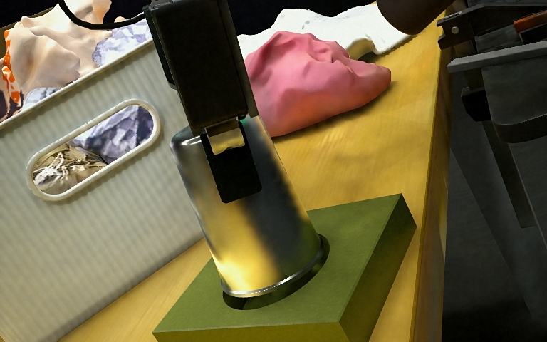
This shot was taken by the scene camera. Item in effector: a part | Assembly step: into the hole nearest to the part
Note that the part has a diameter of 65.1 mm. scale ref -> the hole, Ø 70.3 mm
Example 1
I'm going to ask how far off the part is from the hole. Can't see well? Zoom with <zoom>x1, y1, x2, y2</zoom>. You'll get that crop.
<zoom>180, 152, 370, 342</zoom>
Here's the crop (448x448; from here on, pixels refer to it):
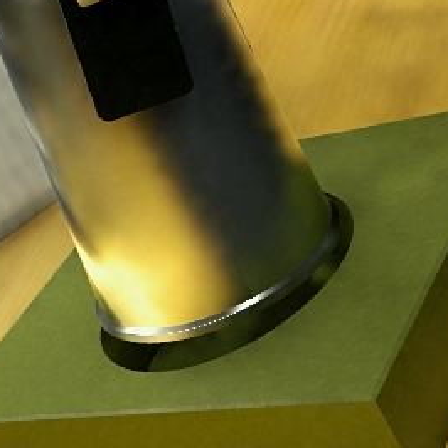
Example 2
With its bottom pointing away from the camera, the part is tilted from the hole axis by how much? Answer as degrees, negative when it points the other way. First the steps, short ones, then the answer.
If it were straight, the part would be seen about 63° from end-on
It's seen about 65° from end-on
Its back end leans 65 - 63 = 2° further from the camera, so its bottom points nearer to the camera
So: -2
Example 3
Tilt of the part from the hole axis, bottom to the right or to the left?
Left
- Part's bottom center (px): (218, 263)
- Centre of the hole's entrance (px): (224, 275)
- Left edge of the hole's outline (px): (101, 347)
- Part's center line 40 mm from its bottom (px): (156, 125)
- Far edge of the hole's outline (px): (195, 223)
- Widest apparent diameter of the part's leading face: 262 px
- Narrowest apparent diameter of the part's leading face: 113 px
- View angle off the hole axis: 63°
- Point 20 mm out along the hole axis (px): (188, 211)
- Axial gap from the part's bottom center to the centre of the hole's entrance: 3.6 mm
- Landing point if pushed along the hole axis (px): (225, 274)
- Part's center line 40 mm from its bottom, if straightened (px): (143, 133)
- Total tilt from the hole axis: 6°
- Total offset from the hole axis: 0.3 mm
